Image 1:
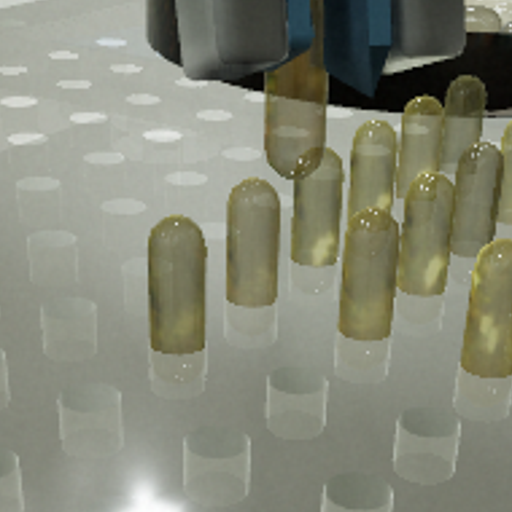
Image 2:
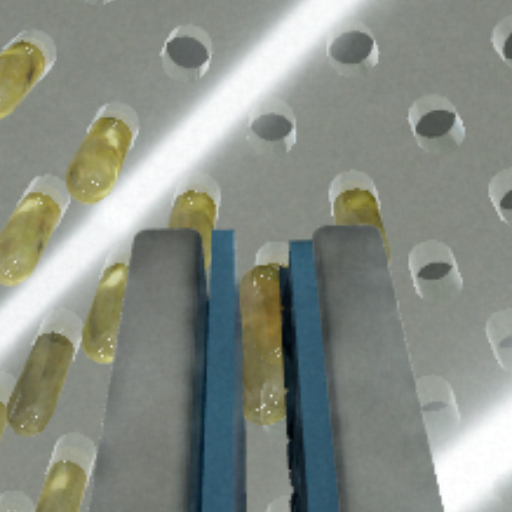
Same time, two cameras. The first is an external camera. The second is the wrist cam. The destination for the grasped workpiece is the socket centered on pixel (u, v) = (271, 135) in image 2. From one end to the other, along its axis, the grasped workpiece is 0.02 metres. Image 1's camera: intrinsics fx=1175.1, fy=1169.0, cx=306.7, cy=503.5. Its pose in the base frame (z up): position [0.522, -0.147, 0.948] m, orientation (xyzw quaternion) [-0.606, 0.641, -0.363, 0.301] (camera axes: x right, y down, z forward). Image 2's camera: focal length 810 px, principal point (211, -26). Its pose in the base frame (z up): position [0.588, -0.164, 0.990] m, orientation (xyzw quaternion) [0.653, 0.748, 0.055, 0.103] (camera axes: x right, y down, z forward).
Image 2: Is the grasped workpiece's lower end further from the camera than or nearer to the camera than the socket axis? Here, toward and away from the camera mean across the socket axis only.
further
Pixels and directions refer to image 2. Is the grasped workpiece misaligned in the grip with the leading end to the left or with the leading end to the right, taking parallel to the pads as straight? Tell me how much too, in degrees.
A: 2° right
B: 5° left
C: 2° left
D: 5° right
A
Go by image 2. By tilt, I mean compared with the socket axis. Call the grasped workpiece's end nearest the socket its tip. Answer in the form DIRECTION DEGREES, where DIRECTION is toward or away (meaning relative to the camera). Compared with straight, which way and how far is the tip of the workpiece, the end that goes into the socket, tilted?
toward 3
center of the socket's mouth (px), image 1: (297, 380)
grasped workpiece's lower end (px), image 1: (293, 179)
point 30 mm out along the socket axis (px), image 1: (313, 90)
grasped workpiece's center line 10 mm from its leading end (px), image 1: (296, 78)
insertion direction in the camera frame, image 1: [-0.05, 0.83, 0.56]
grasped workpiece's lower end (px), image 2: (264, 276)
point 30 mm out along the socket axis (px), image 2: (268, 264)
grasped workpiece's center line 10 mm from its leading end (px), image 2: (263, 339)
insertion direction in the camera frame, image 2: [0.08, -0.22, 0.97]
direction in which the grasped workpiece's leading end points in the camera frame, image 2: [0.07, -0.27, 0.96]
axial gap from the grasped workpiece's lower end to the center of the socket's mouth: 1.88 cm
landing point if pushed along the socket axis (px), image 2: (267, 195)
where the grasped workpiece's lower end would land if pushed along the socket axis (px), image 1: (285, 344)
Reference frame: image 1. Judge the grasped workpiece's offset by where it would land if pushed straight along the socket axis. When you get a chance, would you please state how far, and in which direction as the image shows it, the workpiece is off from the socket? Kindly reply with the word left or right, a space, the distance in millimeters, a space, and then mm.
left 1.5 mm
